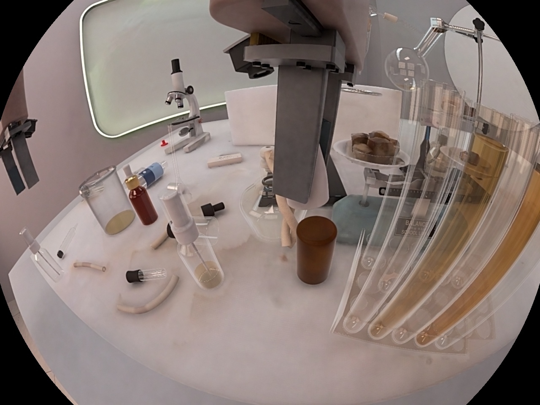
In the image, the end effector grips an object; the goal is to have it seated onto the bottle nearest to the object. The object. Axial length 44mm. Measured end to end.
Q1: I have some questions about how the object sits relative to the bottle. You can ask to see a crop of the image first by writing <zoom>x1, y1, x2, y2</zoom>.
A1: <zoom>250, 170, 360, 280</zoom>
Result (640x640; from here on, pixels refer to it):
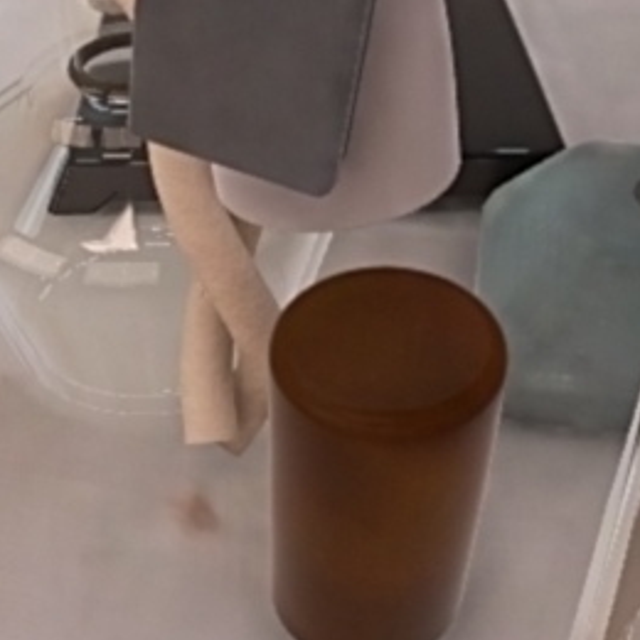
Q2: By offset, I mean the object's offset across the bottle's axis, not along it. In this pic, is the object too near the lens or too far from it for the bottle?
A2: Too far
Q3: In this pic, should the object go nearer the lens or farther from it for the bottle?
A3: Nearer
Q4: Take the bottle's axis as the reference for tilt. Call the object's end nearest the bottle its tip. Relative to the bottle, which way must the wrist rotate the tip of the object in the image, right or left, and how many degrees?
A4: Left, 8 degrees
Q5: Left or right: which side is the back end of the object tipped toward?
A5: Left
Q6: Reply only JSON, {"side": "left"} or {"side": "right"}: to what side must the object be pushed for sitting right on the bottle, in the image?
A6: {"side": "right"}
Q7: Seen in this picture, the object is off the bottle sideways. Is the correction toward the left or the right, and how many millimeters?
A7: Toward the right, 7.5 mm
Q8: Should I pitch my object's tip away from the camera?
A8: Yes.
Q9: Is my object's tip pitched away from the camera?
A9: No.
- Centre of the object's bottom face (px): (337, 171)
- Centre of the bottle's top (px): (390, 332)
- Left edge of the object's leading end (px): (217, 181)
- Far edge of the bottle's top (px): (392, 259)
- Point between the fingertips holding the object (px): (296, 83)
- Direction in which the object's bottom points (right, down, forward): [0.21, 0.88, 0.44]
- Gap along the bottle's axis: 22.1 mm
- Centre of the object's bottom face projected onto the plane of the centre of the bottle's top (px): (334, 309)
